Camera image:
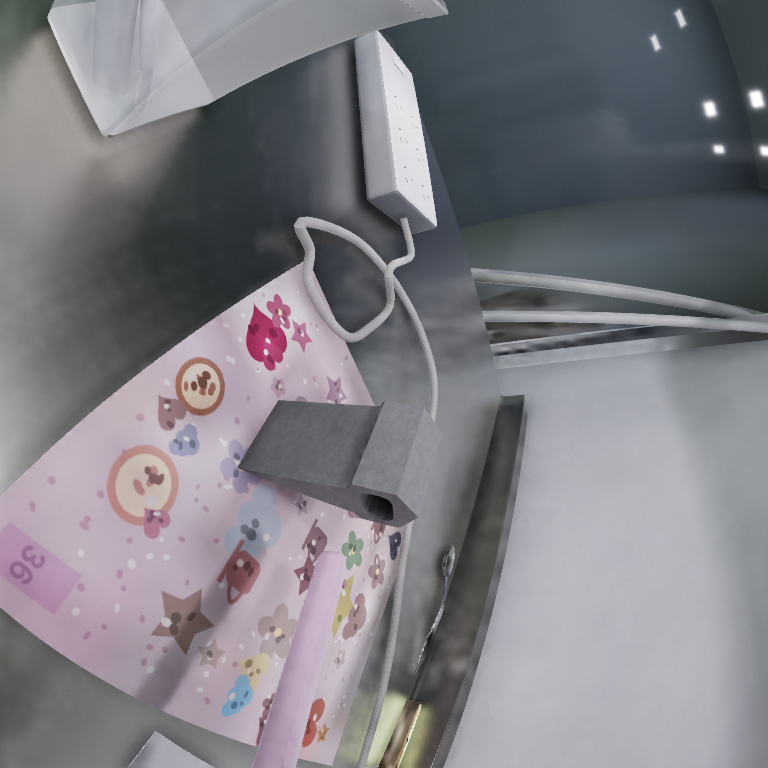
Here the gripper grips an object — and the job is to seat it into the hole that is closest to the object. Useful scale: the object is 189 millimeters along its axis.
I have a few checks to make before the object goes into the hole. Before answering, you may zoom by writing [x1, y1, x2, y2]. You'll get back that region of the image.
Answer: [180, 430, 480, 730]
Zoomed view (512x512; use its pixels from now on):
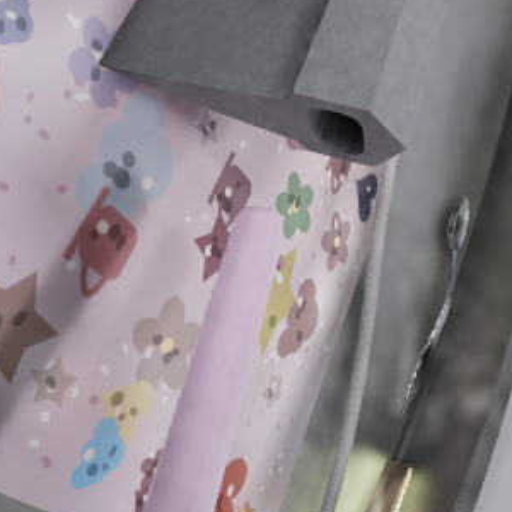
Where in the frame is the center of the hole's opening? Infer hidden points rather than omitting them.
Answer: (335, 132)
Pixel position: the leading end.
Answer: (261, 223)
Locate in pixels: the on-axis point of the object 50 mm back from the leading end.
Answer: (190, 464)
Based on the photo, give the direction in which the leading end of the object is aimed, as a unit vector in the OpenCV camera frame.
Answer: [0.14, -0.46, 0.88]
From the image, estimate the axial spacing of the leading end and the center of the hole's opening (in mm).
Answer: 23.7 mm
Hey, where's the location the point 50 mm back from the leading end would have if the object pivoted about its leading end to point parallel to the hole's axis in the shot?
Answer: (166, 461)
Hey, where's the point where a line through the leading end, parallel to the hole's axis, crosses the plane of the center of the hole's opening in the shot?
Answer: (301, 121)
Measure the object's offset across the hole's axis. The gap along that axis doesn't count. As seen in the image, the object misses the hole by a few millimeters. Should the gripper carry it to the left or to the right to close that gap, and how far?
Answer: To the right, 7.4 mm
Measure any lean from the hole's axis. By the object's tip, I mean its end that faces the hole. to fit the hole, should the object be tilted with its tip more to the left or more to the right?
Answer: right
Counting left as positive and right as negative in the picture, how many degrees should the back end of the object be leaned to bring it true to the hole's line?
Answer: 4°
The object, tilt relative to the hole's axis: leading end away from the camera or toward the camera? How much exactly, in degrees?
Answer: Away, 19 deg
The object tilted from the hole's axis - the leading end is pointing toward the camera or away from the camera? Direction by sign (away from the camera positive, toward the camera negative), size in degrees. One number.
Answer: 19
